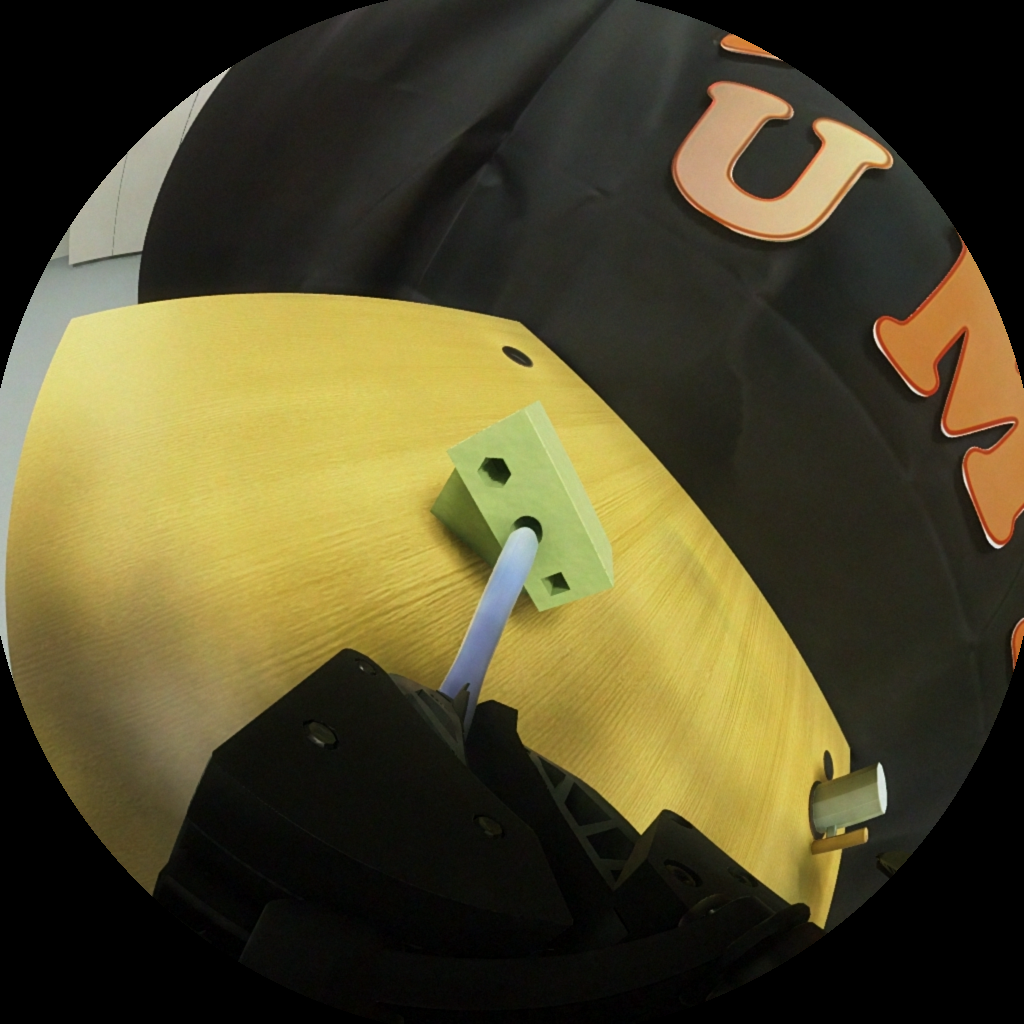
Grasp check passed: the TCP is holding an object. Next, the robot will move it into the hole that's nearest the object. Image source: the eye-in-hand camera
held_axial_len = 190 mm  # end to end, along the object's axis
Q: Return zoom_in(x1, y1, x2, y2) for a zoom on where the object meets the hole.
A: zoom_in(470, 480, 590, 600)
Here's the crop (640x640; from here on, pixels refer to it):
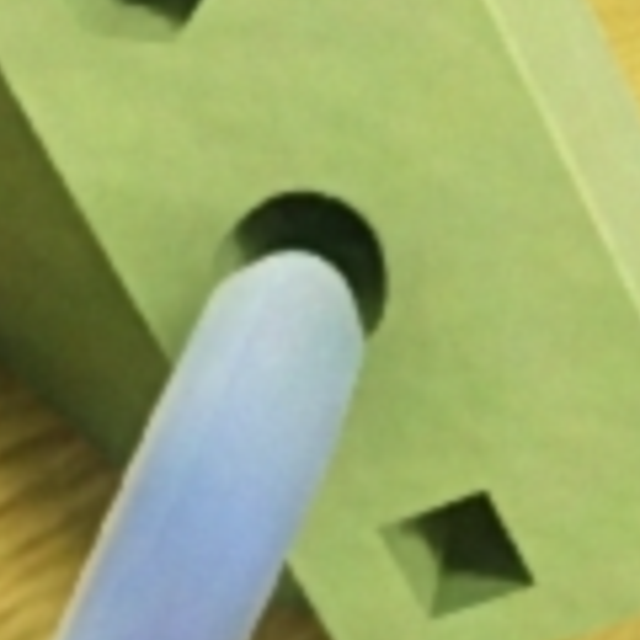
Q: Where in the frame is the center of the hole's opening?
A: [301, 275]
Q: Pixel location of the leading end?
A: [295, 306]
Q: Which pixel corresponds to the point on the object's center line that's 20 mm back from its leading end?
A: [240, 438]
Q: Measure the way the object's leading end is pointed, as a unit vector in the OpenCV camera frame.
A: [0.25, -0.48, 0.84]
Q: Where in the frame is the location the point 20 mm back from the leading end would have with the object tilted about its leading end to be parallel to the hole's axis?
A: [250, 414]
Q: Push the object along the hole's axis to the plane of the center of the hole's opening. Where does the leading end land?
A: [316, 257]
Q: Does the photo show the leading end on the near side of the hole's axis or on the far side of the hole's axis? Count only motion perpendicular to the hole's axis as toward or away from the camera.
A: Near side
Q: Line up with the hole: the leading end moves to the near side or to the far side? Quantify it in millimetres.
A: Far side, 2 mm
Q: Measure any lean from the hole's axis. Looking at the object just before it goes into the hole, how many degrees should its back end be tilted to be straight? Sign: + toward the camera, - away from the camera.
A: +8°
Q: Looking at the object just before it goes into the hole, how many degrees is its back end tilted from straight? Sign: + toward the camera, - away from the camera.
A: -8°
